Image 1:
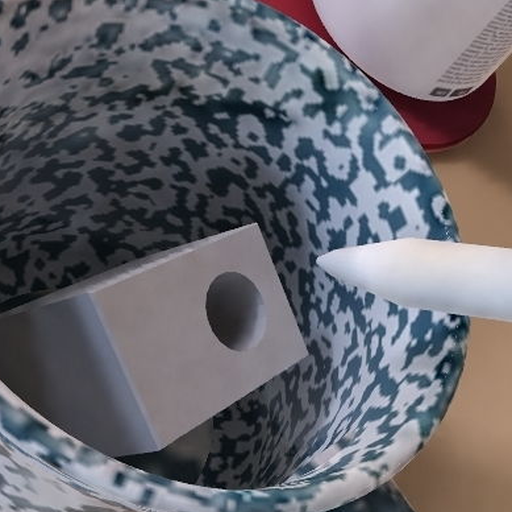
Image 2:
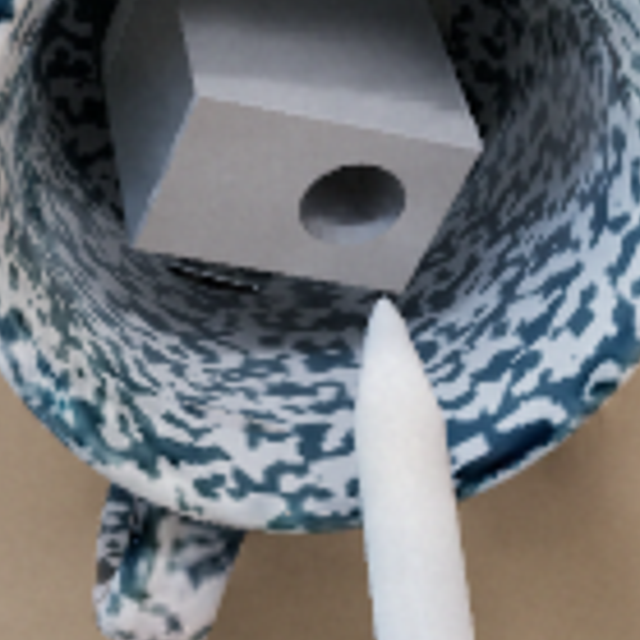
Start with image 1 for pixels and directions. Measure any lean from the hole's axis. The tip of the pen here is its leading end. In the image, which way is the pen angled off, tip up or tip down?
Tip up
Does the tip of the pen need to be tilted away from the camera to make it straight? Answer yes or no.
yes
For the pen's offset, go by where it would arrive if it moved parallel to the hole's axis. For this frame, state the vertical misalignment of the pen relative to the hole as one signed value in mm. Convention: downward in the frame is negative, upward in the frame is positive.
+4.8 mm
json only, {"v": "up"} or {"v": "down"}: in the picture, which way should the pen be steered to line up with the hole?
{"v": "down"}
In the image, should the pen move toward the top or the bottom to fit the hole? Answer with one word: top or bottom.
bottom
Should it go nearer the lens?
No
